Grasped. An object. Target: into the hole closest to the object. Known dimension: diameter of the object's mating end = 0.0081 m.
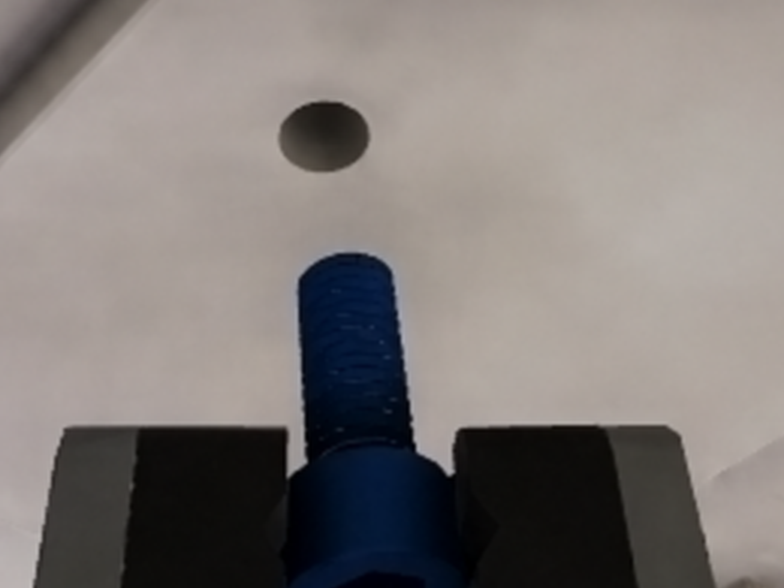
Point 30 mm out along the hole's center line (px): (345, 369)
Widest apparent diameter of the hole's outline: 90 px
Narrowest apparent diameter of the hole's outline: 69 px
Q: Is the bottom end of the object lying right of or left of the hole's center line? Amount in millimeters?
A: 0.7 mm right
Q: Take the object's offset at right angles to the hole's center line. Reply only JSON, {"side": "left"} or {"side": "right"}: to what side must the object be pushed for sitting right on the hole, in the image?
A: {"side": "left"}
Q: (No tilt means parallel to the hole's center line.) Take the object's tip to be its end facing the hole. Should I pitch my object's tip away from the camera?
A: Yes.
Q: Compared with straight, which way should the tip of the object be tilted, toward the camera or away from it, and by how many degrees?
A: Away from the camera, 3°
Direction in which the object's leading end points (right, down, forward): [-0.10, -0.68, 0.72]
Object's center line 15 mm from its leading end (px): (359, 434)
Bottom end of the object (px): (345, 282)
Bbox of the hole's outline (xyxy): [279, 103, 368, 172]
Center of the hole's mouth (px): (324, 138)
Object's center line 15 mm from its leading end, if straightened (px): (359, 427)
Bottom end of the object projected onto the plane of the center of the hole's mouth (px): (328, 112)
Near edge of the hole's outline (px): (320, 102)
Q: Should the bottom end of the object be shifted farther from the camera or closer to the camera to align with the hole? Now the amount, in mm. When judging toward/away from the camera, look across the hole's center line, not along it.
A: 3.2 mm farther
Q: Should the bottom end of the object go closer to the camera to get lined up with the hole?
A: No
